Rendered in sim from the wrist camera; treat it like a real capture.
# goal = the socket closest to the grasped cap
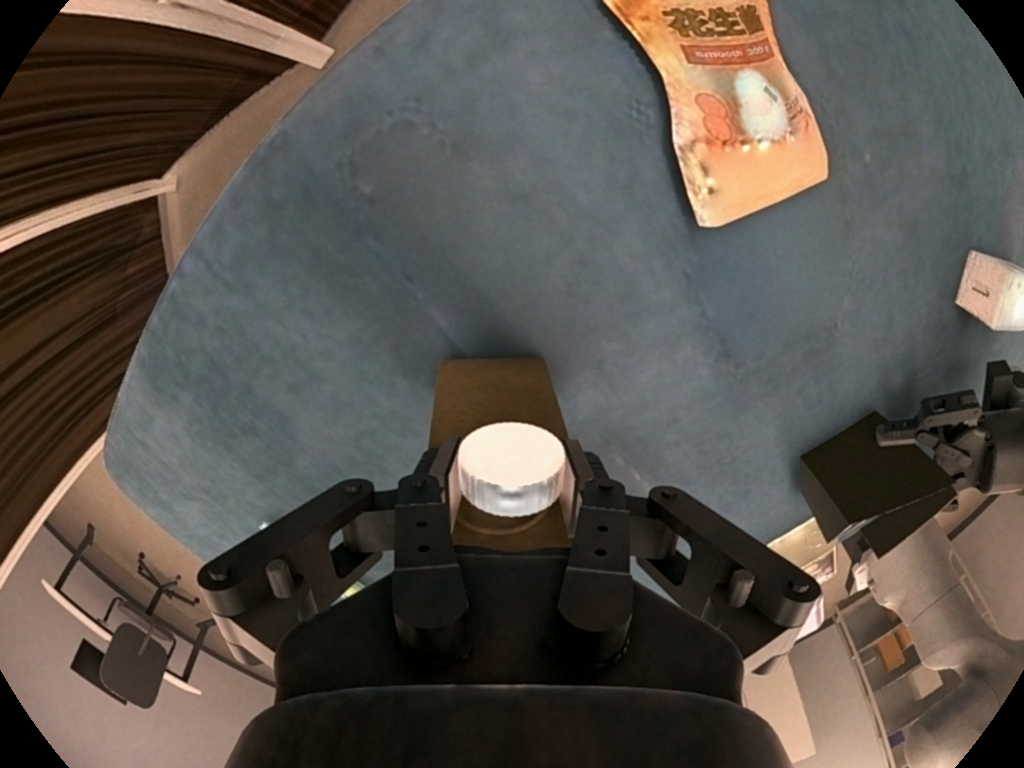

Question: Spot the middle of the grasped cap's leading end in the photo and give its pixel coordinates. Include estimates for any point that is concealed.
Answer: [511, 480]
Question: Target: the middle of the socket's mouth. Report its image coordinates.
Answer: [498, 491]
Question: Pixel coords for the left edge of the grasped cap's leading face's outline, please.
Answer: [459, 479]
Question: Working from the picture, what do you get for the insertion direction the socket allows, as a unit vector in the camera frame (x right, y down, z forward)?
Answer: [-0.02, 0.84, 0.54]
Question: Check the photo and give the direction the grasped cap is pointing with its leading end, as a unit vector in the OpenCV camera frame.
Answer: [-0.02, 0.89, 0.46]
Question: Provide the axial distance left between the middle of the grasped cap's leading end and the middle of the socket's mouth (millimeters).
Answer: 11.9 mm
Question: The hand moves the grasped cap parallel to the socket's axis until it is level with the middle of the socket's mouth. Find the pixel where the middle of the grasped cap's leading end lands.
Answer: [510, 500]
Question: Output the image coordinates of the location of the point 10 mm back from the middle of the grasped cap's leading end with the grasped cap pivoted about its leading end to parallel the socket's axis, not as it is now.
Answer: [511, 460]
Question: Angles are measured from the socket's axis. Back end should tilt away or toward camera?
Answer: toward
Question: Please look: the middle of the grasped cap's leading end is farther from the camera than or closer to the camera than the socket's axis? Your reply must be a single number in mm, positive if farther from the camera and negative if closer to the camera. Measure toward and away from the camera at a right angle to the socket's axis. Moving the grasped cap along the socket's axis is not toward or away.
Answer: -4.9
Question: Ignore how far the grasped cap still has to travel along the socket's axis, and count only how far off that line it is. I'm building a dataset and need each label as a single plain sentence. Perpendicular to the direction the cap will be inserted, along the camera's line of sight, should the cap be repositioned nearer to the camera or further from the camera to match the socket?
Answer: It should be repositioned further from the camera.
